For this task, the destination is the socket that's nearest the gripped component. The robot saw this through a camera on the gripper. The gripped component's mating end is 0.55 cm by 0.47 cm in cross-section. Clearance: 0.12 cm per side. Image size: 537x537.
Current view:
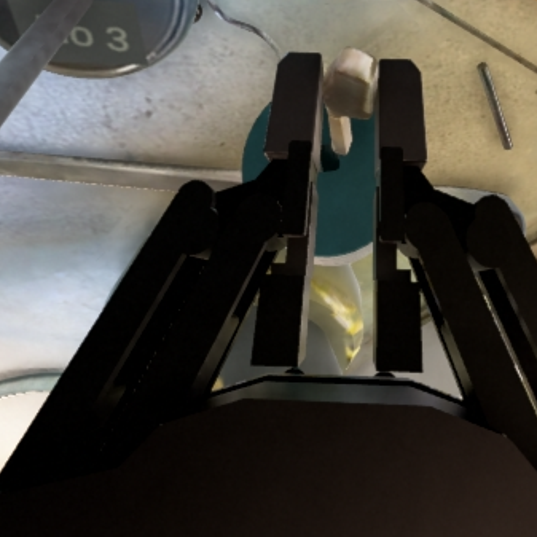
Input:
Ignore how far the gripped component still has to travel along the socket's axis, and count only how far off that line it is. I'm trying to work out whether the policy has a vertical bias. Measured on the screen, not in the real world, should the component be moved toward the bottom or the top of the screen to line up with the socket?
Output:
Bottom
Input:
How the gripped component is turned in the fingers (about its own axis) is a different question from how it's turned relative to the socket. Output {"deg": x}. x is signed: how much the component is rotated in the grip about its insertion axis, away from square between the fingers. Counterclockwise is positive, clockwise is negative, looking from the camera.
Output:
{"deg": -16}
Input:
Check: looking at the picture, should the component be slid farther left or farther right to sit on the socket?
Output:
Farther left
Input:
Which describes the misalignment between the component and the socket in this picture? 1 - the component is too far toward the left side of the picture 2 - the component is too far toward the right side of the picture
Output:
2
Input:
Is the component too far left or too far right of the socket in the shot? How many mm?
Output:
Right, 5 mm
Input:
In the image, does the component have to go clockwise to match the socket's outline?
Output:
No.
